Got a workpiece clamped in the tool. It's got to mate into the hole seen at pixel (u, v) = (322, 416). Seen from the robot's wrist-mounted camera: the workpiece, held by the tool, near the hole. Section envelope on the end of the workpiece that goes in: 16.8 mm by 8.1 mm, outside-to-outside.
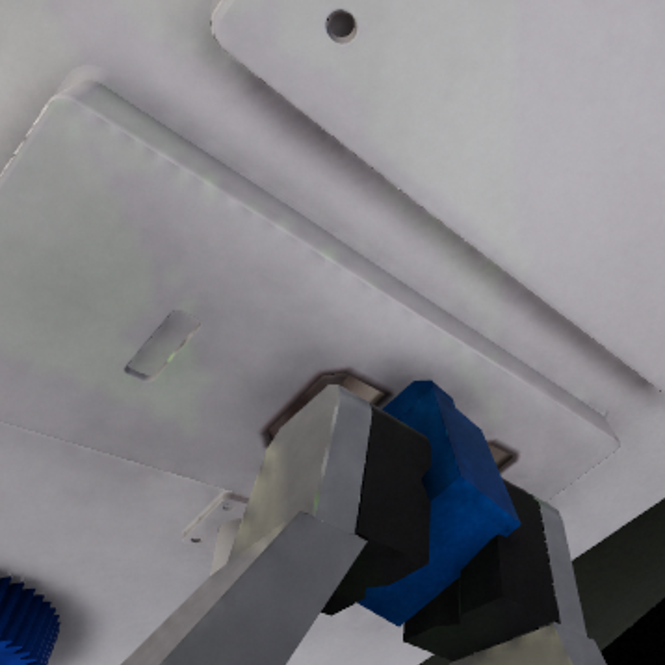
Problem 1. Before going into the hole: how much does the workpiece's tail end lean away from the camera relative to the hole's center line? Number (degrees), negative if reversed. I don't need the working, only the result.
-13
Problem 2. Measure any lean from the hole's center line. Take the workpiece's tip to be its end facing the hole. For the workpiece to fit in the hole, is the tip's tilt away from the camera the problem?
Yes
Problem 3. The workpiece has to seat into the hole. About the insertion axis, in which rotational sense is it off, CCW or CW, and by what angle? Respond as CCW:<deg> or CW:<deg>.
CW:7
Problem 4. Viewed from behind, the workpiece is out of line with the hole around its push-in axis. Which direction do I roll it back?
Counterclockwise
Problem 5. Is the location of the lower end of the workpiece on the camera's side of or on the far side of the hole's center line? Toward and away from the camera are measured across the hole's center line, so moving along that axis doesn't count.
camera's side
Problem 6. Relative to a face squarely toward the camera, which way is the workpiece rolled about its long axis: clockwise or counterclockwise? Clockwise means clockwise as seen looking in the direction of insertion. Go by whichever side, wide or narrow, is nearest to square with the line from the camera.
counterclockwise
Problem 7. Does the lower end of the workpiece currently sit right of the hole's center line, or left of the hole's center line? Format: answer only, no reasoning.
right
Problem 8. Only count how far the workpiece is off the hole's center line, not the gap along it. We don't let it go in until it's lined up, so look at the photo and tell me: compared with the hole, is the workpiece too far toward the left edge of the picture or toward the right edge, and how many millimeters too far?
Toward the right edge, 13.3 mm
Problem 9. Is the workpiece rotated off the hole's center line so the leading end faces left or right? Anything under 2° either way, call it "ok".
ok
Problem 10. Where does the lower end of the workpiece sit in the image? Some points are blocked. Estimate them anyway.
(402, 417)
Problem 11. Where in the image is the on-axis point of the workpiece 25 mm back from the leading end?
(428, 548)
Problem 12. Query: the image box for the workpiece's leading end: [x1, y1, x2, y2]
[359, 379, 452, 457]
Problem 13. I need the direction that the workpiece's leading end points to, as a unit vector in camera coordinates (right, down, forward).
[-0.19, -0.33, 0.93]
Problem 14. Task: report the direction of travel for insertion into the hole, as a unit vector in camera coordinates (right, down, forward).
[-0.20, -0.52, 0.83]
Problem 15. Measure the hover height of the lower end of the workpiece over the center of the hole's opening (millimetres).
3.6 mm
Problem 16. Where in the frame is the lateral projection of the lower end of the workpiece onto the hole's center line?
(322, 434)
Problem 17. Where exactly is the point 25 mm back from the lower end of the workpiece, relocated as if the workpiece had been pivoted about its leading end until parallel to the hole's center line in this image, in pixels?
(431, 575)
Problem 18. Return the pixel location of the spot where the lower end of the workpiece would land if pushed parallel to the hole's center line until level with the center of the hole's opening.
(398, 401)
